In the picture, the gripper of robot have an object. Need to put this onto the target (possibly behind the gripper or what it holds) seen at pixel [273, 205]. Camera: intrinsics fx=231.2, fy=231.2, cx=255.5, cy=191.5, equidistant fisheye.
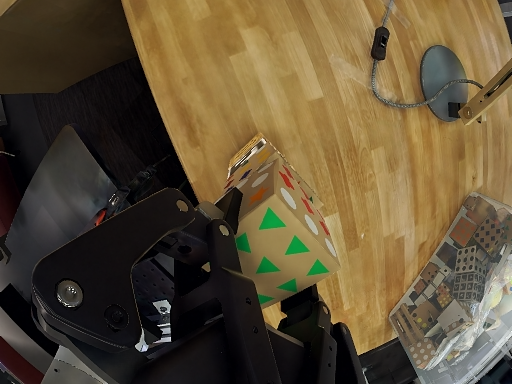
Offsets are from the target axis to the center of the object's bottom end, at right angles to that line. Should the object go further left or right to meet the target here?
right
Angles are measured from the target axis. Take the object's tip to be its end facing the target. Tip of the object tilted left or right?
Right
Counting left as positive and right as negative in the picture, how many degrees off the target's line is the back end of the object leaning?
8.3°
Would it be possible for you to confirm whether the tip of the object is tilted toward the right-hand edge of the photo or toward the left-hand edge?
It is tilted toward the right-hand edge.
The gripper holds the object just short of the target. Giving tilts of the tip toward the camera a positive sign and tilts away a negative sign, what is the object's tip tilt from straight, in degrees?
+4.4°
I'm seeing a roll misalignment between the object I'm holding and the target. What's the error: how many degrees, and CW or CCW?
5.4° CW
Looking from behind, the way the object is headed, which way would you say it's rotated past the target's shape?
Clockwise.
